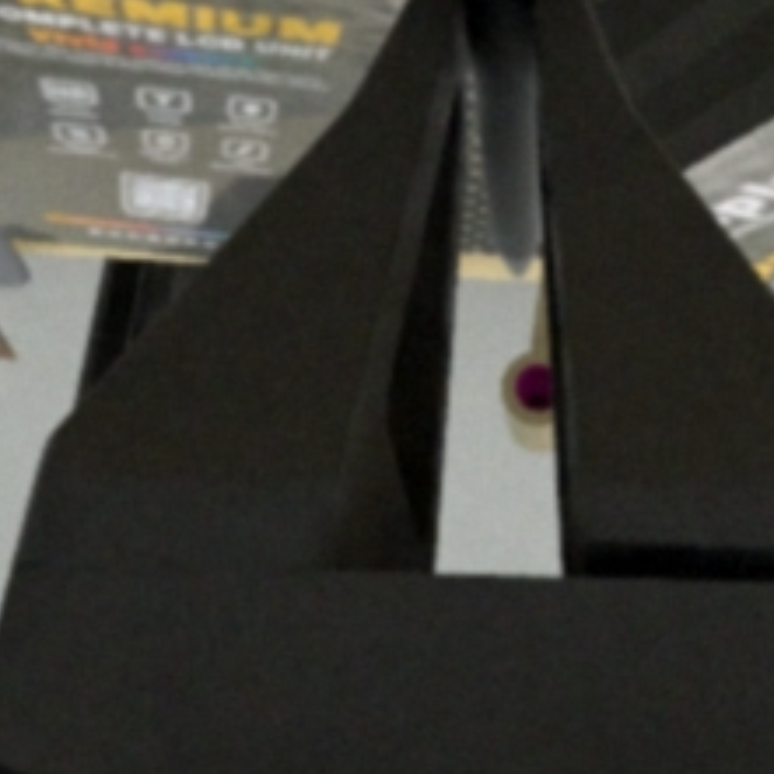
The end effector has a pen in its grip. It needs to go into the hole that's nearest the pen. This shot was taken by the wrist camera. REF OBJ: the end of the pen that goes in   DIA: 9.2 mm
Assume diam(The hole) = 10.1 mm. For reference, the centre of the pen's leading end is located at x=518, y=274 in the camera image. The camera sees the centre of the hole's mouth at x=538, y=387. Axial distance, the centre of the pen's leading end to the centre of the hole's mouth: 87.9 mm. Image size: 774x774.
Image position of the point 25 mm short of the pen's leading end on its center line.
x=515, y=226

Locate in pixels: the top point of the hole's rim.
x=537, y=367

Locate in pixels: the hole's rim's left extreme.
x=517, y=388

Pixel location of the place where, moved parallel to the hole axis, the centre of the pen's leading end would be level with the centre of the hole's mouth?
x=530, y=397

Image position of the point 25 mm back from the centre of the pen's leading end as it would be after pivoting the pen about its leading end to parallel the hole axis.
x=513, y=223

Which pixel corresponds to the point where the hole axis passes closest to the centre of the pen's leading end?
x=529, y=262

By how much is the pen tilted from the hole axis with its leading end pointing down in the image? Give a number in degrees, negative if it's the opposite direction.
-1.1

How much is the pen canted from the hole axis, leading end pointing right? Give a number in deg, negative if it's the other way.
-0.7

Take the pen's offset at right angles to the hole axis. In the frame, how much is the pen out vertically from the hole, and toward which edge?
2.4 mm, toward the bottom edge

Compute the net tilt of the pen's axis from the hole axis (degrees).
1.3 degrees
